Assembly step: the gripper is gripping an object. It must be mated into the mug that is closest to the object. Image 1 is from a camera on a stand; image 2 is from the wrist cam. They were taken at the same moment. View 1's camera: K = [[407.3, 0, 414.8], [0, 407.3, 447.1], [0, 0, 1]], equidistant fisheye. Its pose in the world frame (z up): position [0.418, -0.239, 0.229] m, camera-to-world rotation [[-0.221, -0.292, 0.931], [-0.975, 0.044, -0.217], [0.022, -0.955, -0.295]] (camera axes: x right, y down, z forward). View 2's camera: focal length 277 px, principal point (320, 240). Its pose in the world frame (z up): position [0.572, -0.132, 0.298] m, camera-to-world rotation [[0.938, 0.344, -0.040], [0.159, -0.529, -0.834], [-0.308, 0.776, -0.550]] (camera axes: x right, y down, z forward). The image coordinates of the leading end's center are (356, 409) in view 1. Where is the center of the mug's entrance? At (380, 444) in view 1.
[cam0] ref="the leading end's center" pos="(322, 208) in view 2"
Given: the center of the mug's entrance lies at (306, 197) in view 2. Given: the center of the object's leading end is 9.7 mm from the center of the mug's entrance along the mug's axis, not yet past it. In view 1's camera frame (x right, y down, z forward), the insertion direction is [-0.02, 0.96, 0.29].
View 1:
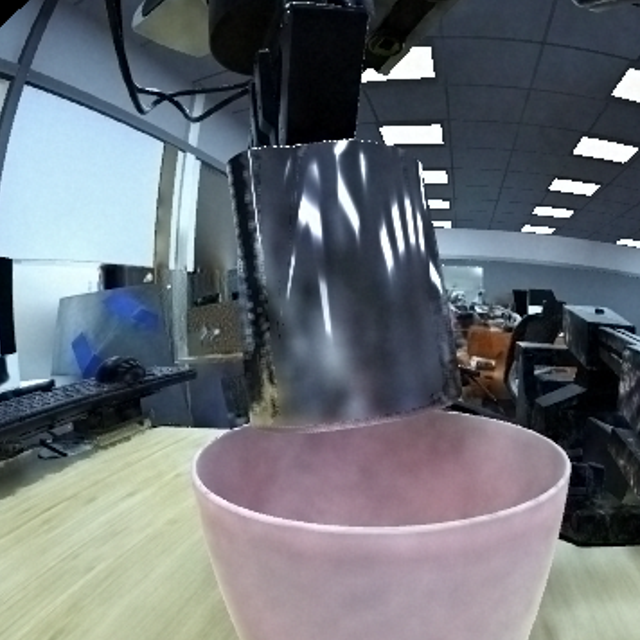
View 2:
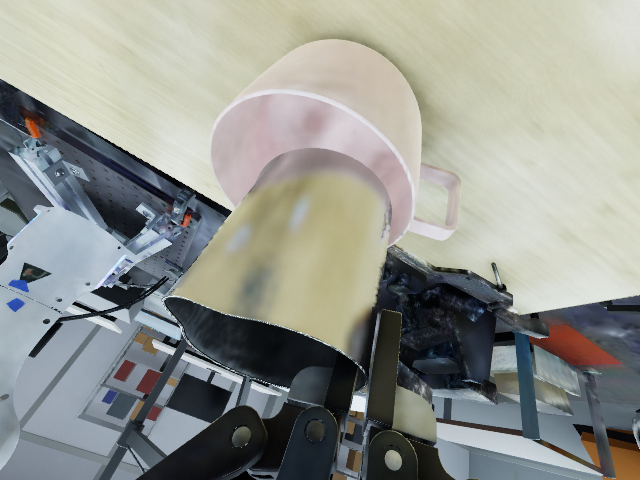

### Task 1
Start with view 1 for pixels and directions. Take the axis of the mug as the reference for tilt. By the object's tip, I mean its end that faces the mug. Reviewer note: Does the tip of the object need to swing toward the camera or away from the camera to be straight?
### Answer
The tip needs to swing 3.7° away from the camera.
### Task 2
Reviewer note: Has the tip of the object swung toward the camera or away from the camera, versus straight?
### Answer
The tip has swung 3.7° toward the camera.
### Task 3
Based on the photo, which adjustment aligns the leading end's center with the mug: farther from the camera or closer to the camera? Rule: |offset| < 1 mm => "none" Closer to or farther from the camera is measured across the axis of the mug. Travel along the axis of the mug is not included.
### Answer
Closer
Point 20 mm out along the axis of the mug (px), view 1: (380, 385)
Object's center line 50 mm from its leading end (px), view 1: (338, 271)
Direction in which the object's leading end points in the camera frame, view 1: [0.12, 0.96, 0.25]
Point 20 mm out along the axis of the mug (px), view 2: (293, 222)
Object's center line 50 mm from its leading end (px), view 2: (298, 283)
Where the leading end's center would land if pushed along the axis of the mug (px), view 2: (327, 196)
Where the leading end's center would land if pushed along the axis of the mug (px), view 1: (357, 435)
